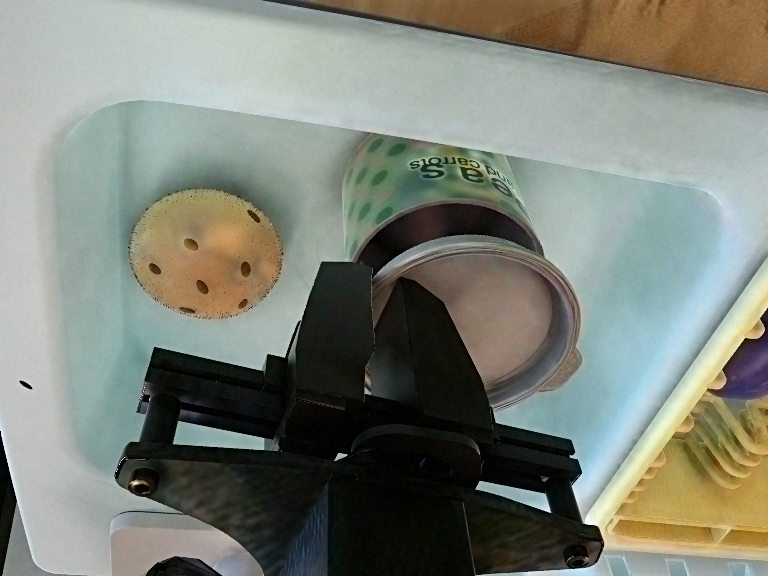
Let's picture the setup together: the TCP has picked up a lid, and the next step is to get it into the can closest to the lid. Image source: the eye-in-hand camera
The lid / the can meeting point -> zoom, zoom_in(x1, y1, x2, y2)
zoom_in(250, 110, 590, 450)
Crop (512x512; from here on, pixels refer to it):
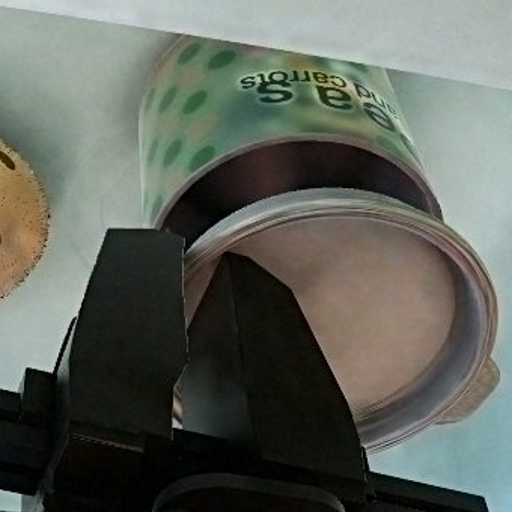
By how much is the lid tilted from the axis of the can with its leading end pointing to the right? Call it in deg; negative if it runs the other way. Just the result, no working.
0.5
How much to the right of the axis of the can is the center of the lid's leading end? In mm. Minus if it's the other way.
1
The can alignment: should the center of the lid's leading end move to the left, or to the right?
left
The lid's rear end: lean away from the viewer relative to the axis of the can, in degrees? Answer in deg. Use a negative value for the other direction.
-1.2
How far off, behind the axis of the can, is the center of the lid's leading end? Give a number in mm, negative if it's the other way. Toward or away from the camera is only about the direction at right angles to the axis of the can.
-5
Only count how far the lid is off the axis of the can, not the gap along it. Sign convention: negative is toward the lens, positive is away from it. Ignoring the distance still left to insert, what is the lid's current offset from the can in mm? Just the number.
-5
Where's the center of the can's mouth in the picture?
(295,262)
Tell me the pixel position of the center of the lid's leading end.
(314,314)
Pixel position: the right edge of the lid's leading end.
(468,282)
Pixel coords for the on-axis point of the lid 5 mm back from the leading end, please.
(318,332)
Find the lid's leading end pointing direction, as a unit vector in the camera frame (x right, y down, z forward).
[-0.06, -0.62, 0.78]
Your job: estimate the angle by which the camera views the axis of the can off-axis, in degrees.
40.2°
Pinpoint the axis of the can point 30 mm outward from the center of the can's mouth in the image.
(317,363)
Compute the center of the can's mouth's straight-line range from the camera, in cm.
22.6 cm
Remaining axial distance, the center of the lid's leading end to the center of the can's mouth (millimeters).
22 mm
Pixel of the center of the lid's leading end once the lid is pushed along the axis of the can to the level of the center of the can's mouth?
(298,241)
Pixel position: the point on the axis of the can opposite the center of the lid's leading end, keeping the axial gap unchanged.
(311,335)
